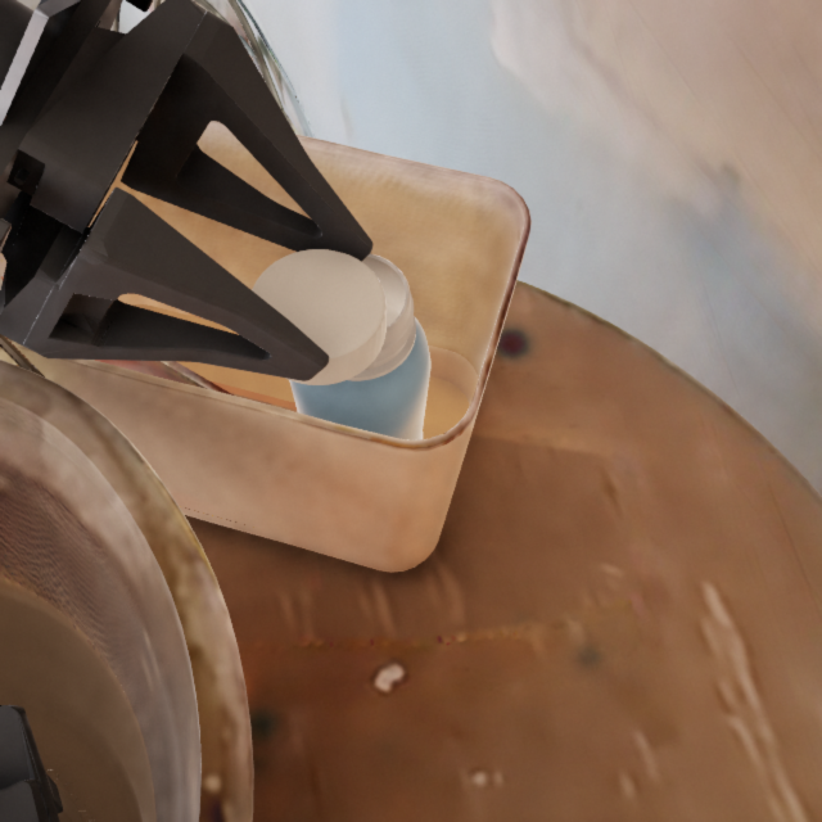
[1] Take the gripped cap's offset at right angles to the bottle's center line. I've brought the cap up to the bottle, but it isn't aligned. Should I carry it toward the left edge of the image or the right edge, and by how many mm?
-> The right edge, 11.8 mm

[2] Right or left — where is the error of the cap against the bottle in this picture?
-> Left

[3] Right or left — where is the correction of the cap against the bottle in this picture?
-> Right

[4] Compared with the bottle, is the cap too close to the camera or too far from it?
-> Too close

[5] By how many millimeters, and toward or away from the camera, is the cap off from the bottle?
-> 12.9 mm toward the camera.
